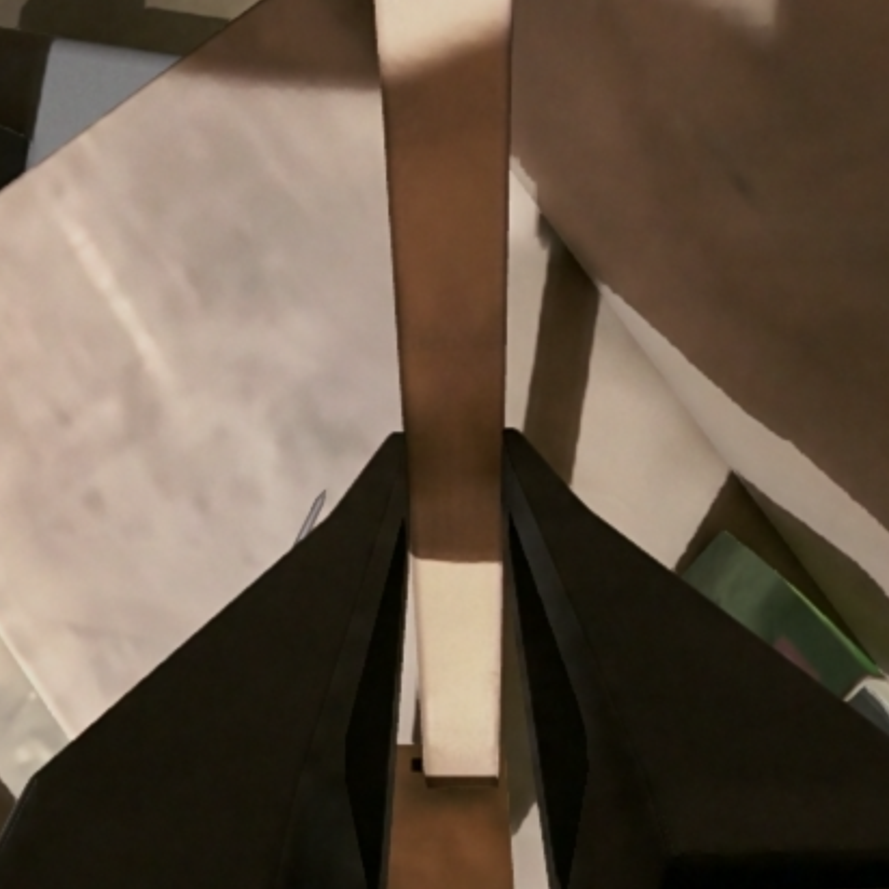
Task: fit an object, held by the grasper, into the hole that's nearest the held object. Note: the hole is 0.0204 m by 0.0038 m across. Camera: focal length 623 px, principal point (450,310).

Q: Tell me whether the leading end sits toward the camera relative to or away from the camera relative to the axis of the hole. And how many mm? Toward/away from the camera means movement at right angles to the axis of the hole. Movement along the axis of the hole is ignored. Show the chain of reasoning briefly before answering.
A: Leading end at (461,784), hole at (448,764)
Gap along the axis ≈ 3.4 mm
Pushed straight in, it lands at (462,794)
Its miss has a component of 30.8 px toward the camera
Scale that way ≈ 3.75 px/mm
Offset = 30.8 / 3.75 = 8.2 mm
So: 8.2 mm toward

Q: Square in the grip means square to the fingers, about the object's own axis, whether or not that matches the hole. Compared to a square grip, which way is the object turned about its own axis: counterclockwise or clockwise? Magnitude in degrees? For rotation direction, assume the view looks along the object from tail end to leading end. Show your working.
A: Across its leading end, its midline runs from (425,785) to (498,784)
Square in the fingers, that would run from (425,785) to (498,783)
So it's rolled about 1° clockwise
So: 1 degree clockwise

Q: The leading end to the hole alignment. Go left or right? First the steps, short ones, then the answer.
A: Leading end at (461,784), hole at (448,764)
Gap along the axis ≈ 3.4 mm
Pushed straight in, it lands at (462,794)
Its miss has a component of 13.0 px right
Scale that way ≈ 3.82 px/mm
Offset = 13.0 / 3.82 = 3.4 mm
So: Left

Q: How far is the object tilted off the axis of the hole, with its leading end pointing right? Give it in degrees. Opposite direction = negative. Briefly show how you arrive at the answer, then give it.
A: Leading end at (461,784)
50 mm back along its center line: (458,650)
If it were straight, that would be at (456,618)
The difference has a component of 0.5 px right
At about 4.4 px/mm, that's 0.5 / 4.4 = 0.1 mm
Its tail end leans asin(0.1 / 50) = 0° that way
So: 0

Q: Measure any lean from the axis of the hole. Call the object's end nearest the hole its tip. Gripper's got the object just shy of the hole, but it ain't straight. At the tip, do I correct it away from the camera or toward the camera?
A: Toward
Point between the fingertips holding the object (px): (454,455)
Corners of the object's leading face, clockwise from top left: (425,780), (498,779), (498,788), (425,789)
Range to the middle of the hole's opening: 20.7 cm
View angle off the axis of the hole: 39 degrees
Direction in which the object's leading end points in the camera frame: [0.02, 0.91, 0.42]
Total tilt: 10 degrees
